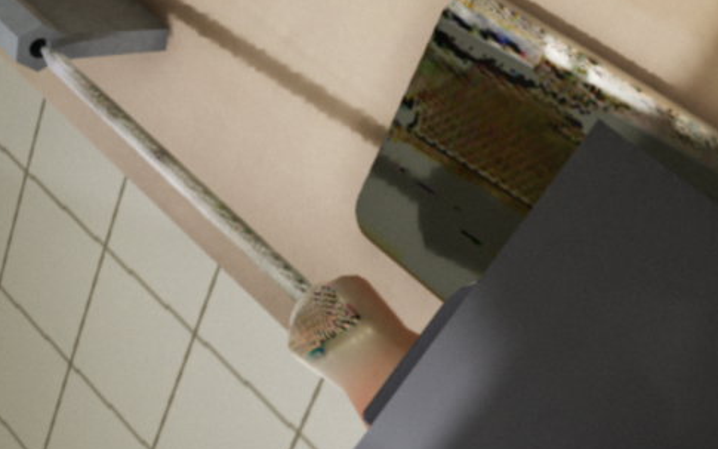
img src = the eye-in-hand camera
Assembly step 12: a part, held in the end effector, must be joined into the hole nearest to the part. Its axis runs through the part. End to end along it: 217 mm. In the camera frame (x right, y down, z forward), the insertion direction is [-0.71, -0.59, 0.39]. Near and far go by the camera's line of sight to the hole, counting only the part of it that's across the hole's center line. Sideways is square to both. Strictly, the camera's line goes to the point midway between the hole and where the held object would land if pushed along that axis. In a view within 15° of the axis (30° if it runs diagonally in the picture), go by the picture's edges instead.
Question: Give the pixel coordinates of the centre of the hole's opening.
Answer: (39, 48)
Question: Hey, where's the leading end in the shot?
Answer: (44, 49)
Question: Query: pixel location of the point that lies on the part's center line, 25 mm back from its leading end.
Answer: (86, 89)
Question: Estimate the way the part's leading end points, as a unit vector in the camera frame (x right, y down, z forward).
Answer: [-0.69, -0.54, 0.48]
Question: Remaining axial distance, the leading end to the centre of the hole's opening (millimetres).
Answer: 2 mm
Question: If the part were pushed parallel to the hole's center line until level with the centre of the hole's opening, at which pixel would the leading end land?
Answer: (40, 46)
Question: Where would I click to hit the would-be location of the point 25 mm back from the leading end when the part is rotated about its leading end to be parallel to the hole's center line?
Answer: (92, 95)
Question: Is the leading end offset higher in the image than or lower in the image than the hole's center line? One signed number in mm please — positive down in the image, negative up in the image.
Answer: -1
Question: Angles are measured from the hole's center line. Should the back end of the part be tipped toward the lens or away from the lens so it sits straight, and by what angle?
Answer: Away from the lens, 6°
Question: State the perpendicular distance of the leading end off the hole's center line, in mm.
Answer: 1
